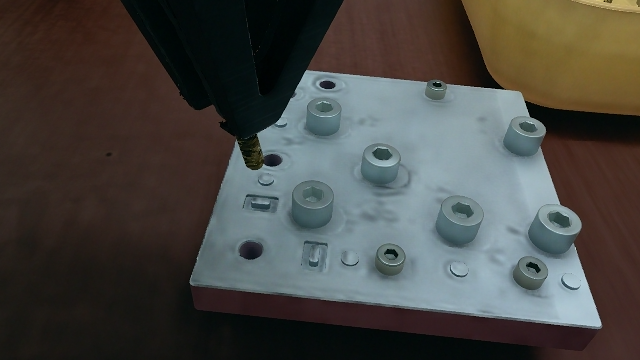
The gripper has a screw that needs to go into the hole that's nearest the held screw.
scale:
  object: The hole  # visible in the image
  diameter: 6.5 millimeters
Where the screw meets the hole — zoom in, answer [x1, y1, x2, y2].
[140, 100, 330, 290]
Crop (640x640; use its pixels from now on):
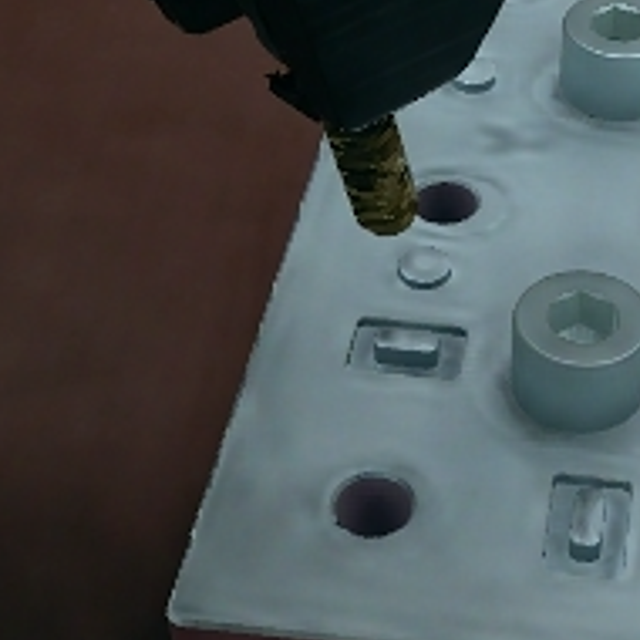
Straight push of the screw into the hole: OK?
Not yet. Tilt the screw's rear end 10.4° to the right and 9.5° away from the viewer, pivoting on its bottom. Move the screw 2.2 mm to the left and 2.5 mm toward the viewer. Then slide it straight in.
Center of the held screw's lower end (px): x=390, y=218
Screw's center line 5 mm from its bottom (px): x=376, y=176
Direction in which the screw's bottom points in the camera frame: [0.10, 0.59, 0.80]
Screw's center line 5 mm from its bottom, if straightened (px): x=388, y=166
